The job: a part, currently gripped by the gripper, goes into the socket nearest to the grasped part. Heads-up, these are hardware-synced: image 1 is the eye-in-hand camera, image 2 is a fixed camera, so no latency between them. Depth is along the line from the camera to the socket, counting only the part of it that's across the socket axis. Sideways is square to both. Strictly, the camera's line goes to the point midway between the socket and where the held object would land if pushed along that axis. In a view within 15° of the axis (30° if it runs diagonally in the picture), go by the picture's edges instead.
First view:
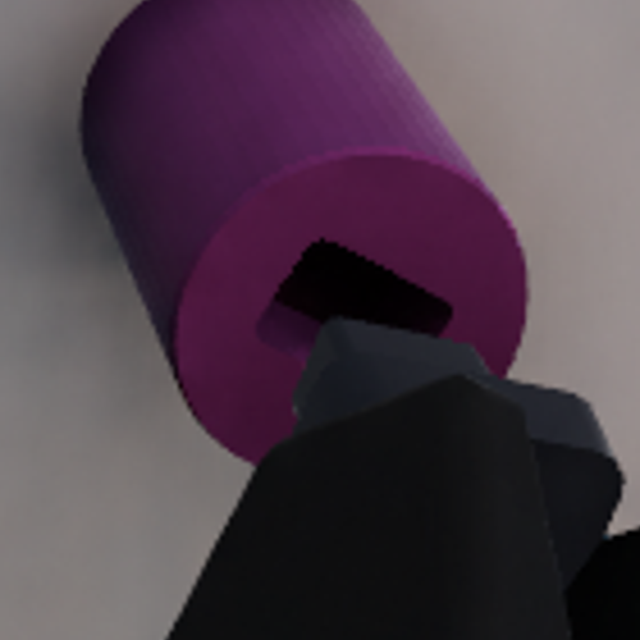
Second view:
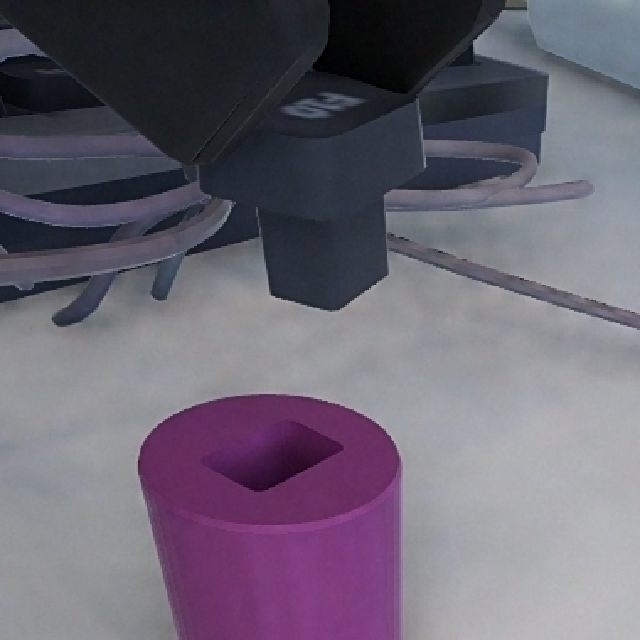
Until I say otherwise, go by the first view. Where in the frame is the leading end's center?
x=384, y=378
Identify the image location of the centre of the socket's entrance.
x=354, y=321
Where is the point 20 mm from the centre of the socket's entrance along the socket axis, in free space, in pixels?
x=472, y=533
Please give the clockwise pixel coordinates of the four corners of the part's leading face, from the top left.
x=326, y=314, x=482, y=346, x=440, y=440, x=285, y=410
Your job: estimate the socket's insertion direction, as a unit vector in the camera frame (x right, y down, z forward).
[-0.23, -0.29, 0.93]
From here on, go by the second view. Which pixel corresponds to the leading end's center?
x=331, y=282
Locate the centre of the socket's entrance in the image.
x=274, y=453
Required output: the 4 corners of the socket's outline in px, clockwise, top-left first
x=194, y=460, x=288, y=417, x=348, y=447, x=258, y=494
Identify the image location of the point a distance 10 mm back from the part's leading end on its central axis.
x=314, y=129
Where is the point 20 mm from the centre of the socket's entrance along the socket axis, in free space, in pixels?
x=243, y=187
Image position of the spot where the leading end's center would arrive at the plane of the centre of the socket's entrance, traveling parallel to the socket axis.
x=340, y=444
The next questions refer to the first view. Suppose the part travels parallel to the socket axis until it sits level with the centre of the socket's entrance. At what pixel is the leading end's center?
x=311, y=245
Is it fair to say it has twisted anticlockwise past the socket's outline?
Yes
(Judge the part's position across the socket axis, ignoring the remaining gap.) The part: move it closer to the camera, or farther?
Farther
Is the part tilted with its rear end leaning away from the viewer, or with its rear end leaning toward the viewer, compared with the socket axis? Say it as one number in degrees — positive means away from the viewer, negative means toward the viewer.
3
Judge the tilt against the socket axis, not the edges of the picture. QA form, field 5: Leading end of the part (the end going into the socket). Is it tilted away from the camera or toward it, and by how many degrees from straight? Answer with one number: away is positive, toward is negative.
-3°
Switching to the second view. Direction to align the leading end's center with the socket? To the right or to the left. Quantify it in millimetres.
5.3 mm left
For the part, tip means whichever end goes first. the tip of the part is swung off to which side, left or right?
right
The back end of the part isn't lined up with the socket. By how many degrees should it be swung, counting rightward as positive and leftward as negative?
+3°
